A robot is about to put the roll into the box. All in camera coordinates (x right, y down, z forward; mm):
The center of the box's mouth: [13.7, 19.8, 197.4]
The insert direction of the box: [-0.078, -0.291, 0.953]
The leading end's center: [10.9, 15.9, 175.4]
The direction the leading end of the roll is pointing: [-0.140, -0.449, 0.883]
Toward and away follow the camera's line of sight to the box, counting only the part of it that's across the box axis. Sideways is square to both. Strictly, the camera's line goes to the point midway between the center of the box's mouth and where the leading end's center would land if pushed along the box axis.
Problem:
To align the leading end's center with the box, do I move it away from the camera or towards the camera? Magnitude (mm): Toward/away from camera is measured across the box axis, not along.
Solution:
Away, 11.0 mm
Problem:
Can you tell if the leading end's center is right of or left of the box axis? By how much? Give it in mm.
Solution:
Left, 0.6 mm
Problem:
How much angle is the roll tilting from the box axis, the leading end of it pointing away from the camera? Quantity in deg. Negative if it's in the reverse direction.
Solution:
-11
